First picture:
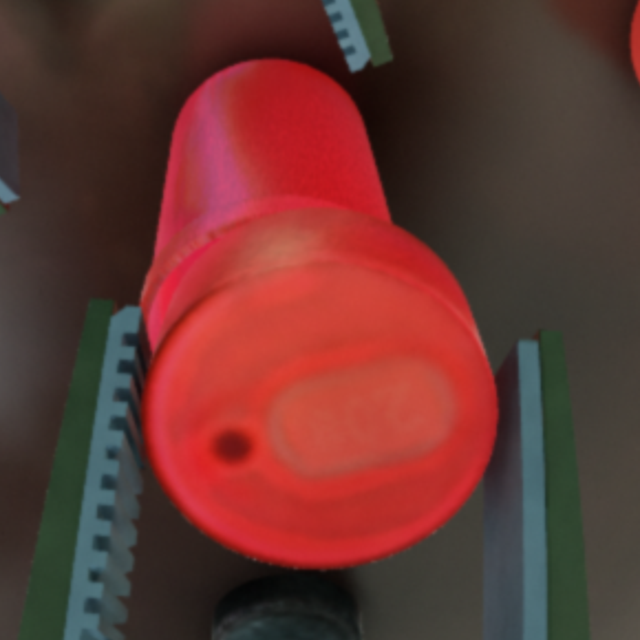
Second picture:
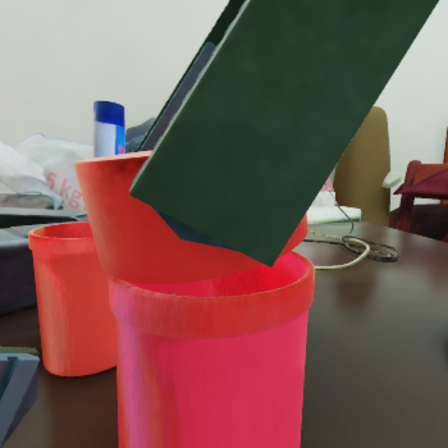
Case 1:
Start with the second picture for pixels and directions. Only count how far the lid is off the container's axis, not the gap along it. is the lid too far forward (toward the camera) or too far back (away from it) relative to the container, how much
too far back, 5.5 mm

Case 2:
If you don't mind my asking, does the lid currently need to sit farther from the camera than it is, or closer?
closer

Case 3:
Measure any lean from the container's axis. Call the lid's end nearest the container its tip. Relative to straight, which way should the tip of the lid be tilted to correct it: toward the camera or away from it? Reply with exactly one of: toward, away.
toward

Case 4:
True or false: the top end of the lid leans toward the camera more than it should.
True

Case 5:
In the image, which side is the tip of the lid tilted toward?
Right

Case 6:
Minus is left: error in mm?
-2.1 mm

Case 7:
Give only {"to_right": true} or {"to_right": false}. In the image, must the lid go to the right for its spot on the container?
{"to_right": true}

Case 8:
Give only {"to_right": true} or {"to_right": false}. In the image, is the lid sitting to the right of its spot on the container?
{"to_right": false}
